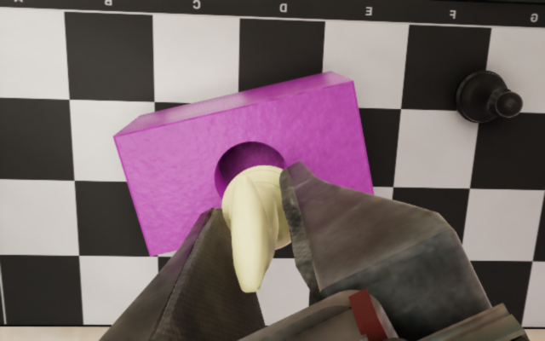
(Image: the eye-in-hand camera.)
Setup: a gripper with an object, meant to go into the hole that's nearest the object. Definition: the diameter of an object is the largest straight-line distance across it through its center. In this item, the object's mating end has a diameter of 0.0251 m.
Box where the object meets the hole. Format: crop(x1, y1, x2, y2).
crop(170, 101, 410, 341)
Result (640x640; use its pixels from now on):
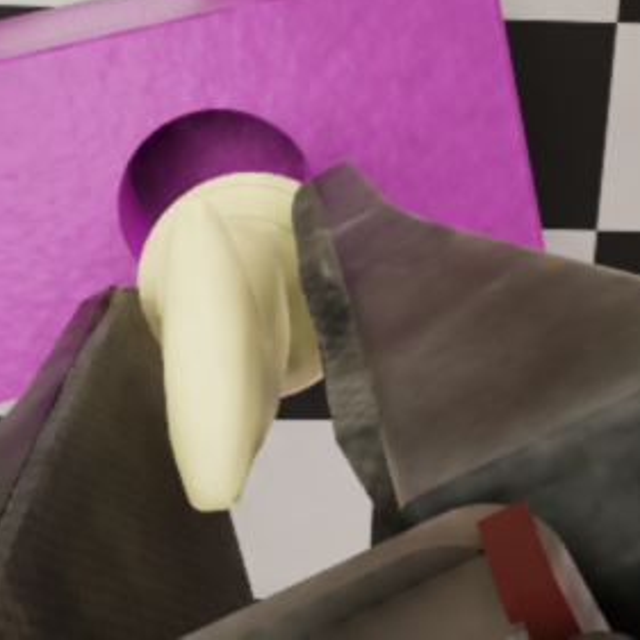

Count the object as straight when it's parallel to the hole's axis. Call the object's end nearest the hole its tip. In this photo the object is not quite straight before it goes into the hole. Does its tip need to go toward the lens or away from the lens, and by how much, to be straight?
Toward the lens, 8.5°

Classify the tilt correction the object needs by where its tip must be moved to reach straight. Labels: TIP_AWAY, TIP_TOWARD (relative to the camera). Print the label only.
TIP_TOWARD

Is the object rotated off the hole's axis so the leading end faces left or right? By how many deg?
7.7° right

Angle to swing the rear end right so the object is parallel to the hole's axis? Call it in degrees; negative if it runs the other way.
+7.7

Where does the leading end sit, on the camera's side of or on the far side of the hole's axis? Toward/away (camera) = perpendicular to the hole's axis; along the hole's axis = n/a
far side

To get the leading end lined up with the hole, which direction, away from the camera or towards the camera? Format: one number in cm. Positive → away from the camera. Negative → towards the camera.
-0.09
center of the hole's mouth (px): (218,206)
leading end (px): (254,283)
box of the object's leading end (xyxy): [143, 172, 366, 392]
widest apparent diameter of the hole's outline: 201 px
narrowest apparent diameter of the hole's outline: 191 px
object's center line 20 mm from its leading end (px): (231,321)
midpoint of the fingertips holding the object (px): (283,339)
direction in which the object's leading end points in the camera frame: [0.10, -0.12, 0.99]
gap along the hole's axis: 2.99 cm
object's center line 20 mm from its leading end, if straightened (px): (261,349)
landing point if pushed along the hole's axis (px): (245,211)
